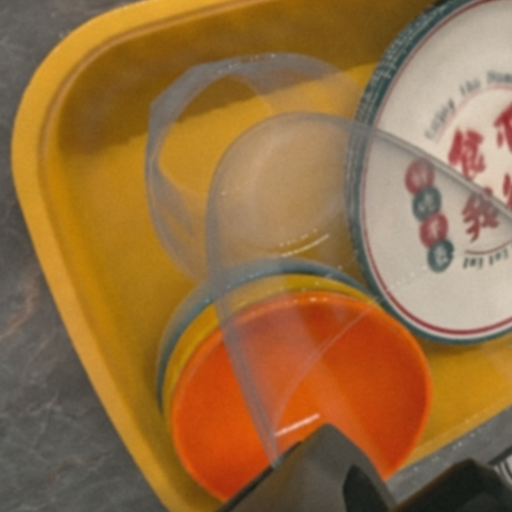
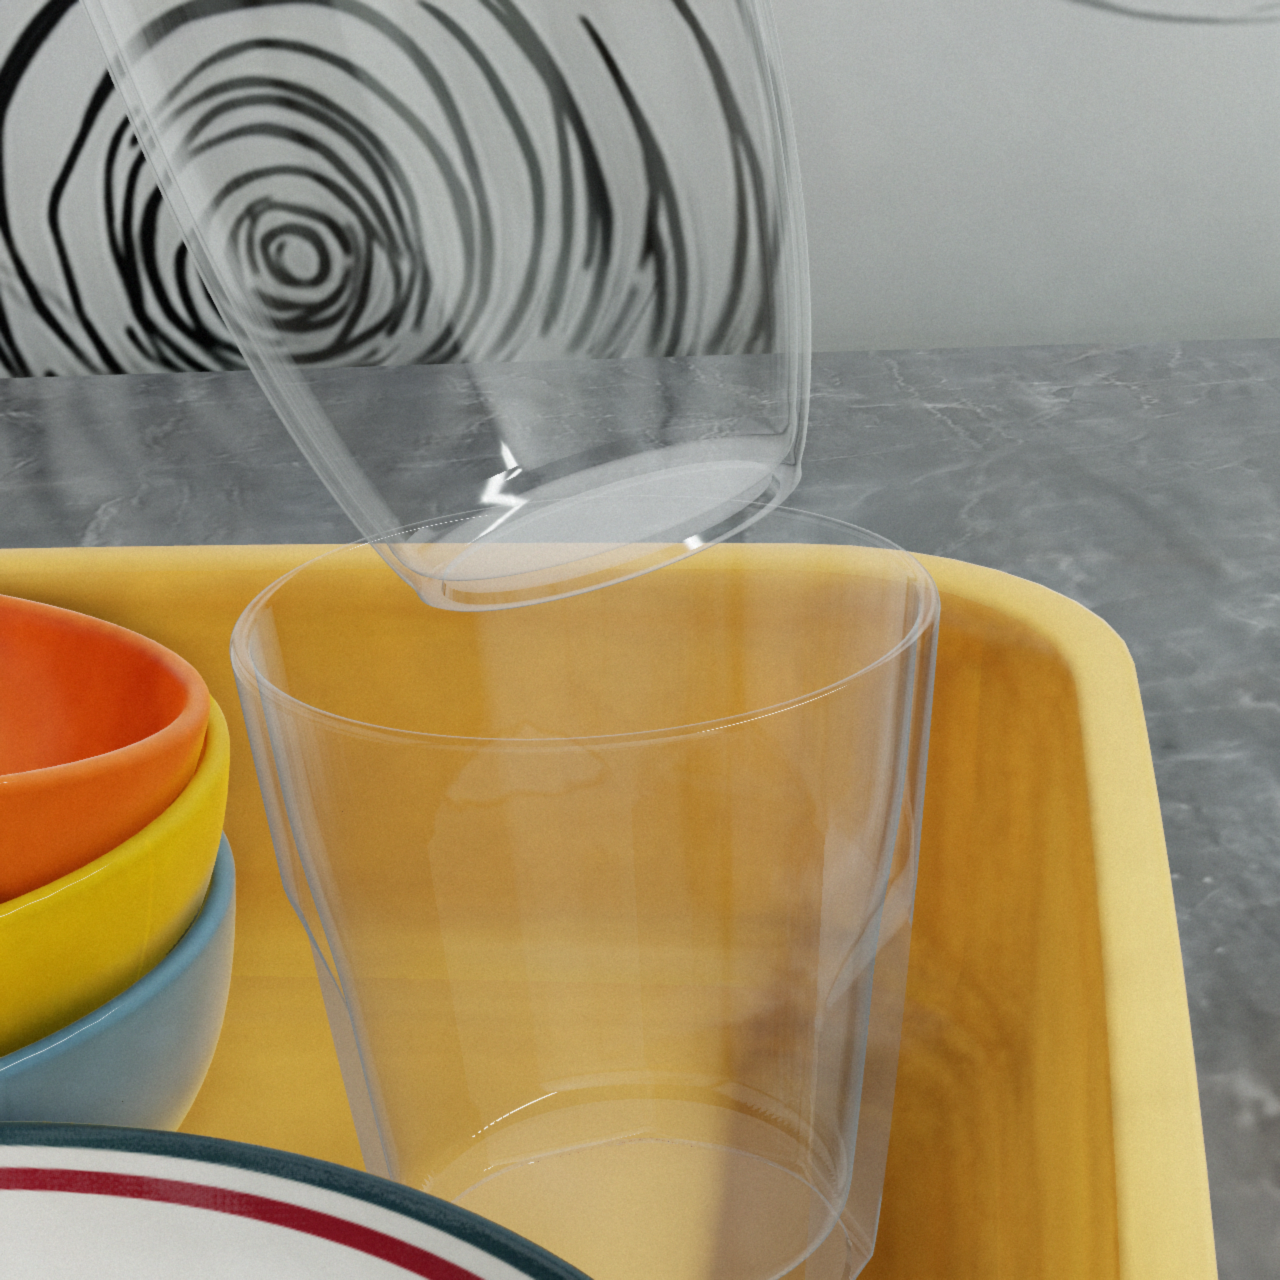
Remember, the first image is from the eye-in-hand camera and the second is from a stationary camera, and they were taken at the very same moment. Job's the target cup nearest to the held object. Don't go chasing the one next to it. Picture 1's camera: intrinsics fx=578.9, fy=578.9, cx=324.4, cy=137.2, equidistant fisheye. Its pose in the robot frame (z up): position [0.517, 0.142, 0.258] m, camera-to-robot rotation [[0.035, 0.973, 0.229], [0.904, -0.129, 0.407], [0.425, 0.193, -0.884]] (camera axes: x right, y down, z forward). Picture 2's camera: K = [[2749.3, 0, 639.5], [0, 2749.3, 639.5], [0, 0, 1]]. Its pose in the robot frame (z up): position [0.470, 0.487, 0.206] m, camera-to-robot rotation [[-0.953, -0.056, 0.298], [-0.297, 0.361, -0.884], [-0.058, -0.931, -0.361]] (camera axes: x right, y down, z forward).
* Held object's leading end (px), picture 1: (284, 182)
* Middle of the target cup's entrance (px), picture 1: (278, 185)
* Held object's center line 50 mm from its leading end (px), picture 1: (362, 286)
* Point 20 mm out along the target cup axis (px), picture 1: (303, 203)
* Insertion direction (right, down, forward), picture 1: [-0.43, -0.19, 0.88]
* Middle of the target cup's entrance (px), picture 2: (584, 605)
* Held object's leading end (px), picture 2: (610, 534)
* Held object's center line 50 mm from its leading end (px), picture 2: (474, 120)
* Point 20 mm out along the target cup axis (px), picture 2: (572, 442)
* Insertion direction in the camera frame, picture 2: [0.06, 0.93, 0.36]
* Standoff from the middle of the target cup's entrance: 8.6 mm
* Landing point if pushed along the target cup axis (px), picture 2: (614, 603)
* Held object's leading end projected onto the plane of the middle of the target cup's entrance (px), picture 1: (275, 175)
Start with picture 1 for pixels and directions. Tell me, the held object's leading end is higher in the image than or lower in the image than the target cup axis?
Higher
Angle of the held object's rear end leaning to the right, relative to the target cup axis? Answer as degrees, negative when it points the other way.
0.7
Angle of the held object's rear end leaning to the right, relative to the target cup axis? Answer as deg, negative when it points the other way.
0.7
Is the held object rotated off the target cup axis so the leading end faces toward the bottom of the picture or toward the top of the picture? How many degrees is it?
Up, 14.8°
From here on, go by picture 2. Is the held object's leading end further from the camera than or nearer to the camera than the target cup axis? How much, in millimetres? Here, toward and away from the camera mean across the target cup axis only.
Nearer, 0.1 mm
